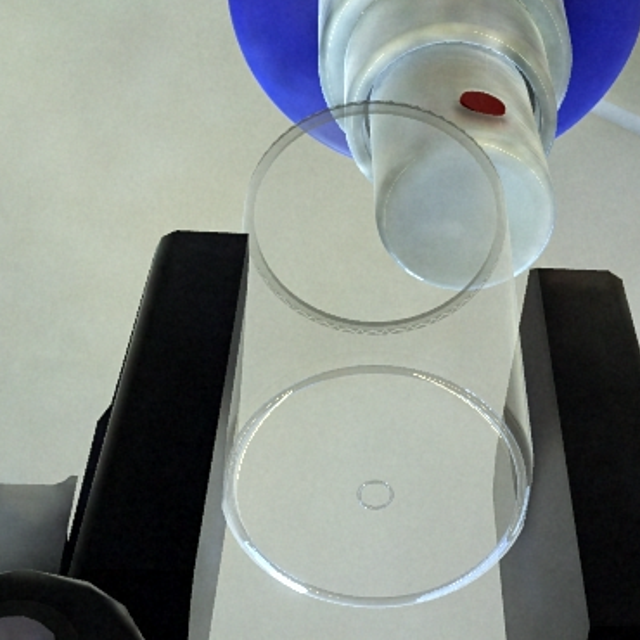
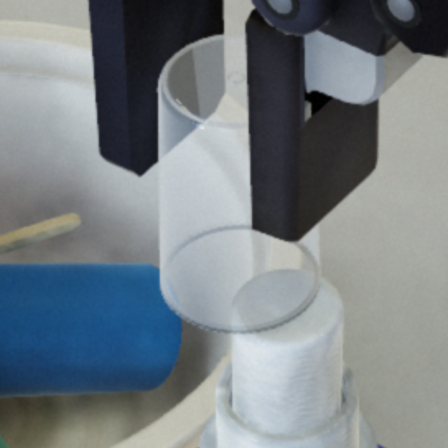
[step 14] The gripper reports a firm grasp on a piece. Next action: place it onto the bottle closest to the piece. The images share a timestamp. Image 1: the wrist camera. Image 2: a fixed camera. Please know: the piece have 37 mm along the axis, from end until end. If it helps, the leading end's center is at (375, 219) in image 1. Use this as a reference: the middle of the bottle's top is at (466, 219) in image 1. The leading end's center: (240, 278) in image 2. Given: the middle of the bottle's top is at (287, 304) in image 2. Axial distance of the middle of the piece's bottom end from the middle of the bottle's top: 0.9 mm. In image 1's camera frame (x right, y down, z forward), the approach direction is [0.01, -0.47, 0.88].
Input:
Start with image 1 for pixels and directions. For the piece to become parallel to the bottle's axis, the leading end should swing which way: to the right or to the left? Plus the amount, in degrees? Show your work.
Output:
Leading end at (375, 219)
30 mm back along its center line: (375, 430)
If it were straight, that would be at (377, 439)
The difference has a component of 1.7 px to the left
At about 14.32 px/mm, that's 1.7 / 14.32 = 0.1 mm
Its rear end leans asin(0.1 / 30) = 0° that way
=> 0°
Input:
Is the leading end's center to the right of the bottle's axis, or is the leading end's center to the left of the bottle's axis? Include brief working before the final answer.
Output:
Leading end at (375, 219), bottle at (466, 219)
Gap along the axis ≈ 0.9 mm
Pushed straight on, it lands at (375, 214)
Its miss has a component of 91.0 px to the left
Scale that way ≈ 11.35 px/mm
Offset = 91.0 / 11.35 = 8.0 mm
=> Left
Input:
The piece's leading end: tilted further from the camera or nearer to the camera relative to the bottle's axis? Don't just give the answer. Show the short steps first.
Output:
If it were straight, the piece would be seen about 31° from end-on
It's seen about 29° from end-on
Its rear end leans 31 - 29 = 2° nearer to the camera, so its leading end points further from the camera
=> Further
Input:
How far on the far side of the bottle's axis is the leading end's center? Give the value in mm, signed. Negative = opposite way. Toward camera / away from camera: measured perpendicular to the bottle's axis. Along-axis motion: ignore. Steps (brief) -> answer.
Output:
Image 1: leading end at (375, 219), bottle at (466, 219)
Image 2: leading end at (240, 278), bottle at (287, 304)
Let g be the gap along the axis, d the offset away from image 1's camera, and s the offset to the right in image 1
s ≈ -8.0 mm
In image 1 it looks -0.9 mm out along the axis: 0.52 g + 0.86 d + 0.05 s = -0.9
In image 2 it looks 3.9 mm out along the axis: 0.71 g - 0.63 d - 0.32 s = 3.9
Solving: g = 0.9 mm, d = -1.1 mm
=> -1.1
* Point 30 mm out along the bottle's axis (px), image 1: (492, 437)
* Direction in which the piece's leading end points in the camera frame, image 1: [0.01, -0.44, 0.90]
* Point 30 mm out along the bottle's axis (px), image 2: (284, 147)
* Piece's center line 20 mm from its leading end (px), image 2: (238, 172)
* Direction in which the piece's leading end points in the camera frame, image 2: [-0.05, 0.74, 0.67]
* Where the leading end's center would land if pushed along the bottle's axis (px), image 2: (240, 283)
